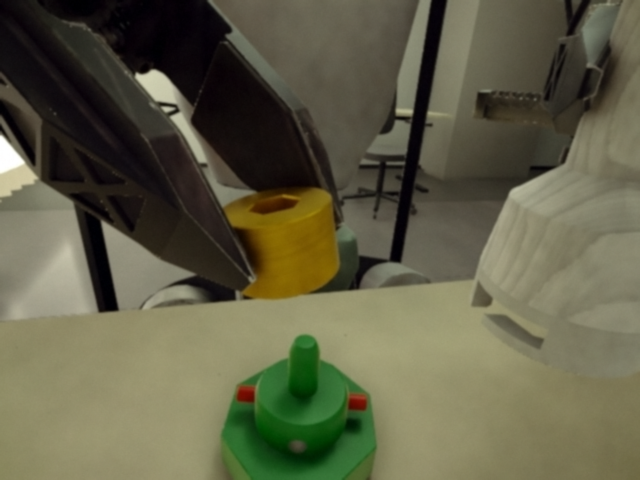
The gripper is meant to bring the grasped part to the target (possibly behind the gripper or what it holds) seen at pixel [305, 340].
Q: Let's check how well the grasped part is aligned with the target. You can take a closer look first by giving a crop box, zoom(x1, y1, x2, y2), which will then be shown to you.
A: zoom(170, 180, 390, 400)
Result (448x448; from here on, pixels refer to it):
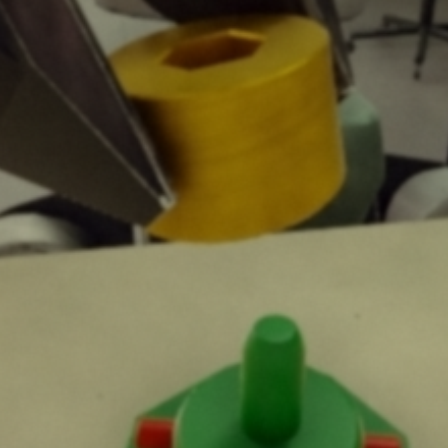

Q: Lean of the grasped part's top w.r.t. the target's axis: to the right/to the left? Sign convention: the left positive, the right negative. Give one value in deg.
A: 11.3

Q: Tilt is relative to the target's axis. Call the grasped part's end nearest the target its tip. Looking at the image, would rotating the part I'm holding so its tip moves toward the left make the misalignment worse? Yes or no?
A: No

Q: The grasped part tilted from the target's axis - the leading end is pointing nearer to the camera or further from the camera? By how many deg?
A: 0.7° further

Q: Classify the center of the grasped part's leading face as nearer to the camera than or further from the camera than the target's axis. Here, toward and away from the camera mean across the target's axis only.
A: Nearer

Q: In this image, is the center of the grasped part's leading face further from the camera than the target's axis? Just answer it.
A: No

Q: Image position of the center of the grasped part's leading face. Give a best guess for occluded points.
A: (238, 182)

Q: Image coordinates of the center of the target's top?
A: (275, 327)

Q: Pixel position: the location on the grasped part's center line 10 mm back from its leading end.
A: (222, 106)

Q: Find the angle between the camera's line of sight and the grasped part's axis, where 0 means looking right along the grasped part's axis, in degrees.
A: 61.7

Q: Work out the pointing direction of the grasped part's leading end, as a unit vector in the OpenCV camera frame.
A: [0.13, 0.90, 0.41]

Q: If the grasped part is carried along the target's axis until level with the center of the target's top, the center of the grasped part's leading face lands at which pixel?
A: (233, 336)

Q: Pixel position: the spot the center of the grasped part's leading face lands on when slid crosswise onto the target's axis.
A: (284, 175)

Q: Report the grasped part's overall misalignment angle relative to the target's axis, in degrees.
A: 11.4
